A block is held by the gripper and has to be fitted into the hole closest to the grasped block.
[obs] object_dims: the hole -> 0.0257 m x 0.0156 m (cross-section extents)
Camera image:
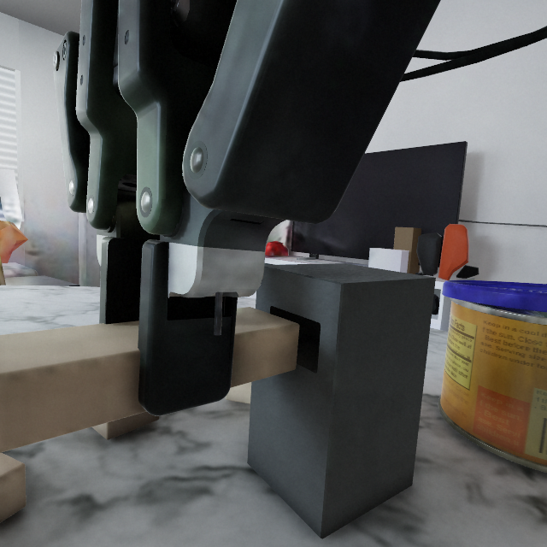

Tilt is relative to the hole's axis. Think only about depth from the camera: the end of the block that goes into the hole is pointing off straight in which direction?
Away from the camera

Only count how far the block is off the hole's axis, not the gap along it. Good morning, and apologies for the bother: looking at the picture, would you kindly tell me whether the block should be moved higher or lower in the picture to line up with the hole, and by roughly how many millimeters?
Lower, by 1.4 mm

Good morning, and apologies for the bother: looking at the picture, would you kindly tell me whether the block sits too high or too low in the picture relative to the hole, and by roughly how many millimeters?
Too high, by 1.4 mm

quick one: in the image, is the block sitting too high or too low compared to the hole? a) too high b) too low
a

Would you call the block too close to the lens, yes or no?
No

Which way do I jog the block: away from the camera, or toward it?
toward

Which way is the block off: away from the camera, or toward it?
away
